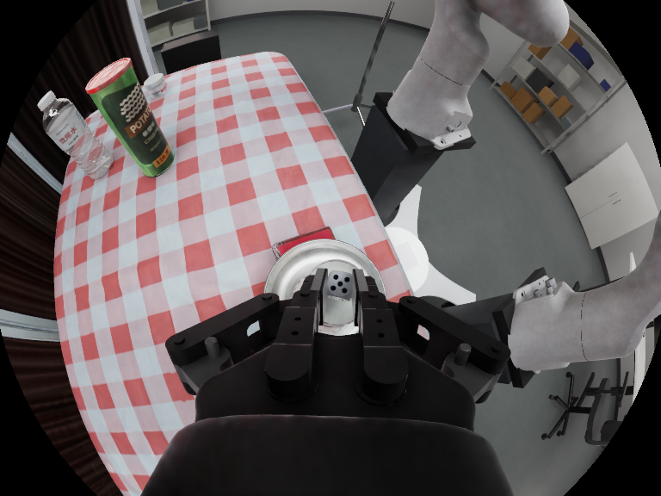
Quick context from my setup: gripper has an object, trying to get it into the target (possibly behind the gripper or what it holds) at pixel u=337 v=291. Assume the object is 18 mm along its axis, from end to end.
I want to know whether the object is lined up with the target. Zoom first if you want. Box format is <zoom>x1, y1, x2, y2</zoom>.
<zoom>290, 230, 400, 340</zoom>
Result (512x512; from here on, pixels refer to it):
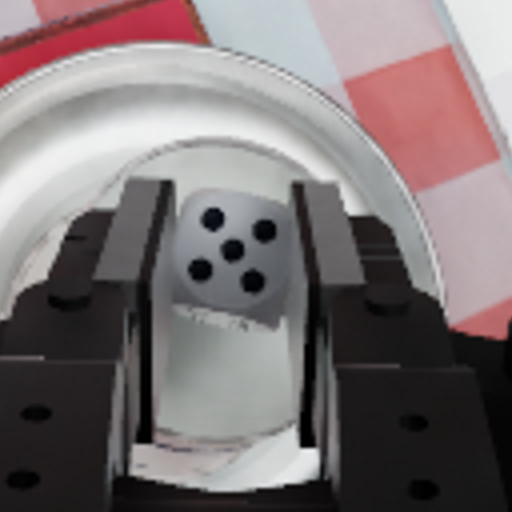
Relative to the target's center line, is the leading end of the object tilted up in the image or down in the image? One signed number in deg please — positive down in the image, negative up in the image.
1
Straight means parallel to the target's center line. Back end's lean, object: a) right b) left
b
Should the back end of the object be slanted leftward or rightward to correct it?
It should be slanted rightward.
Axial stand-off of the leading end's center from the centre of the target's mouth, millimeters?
Can't tell exactly when looking along the axis: probably 8 to 27 mm. A side view would settle it.
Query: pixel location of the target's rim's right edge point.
[365, 289]
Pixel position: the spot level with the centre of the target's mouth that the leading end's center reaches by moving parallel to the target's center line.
[216, 284]
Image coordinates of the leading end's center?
[233, 272]
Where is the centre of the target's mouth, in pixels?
[221, 287]
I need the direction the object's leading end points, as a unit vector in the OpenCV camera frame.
[0.04, 0.34, 0.94]
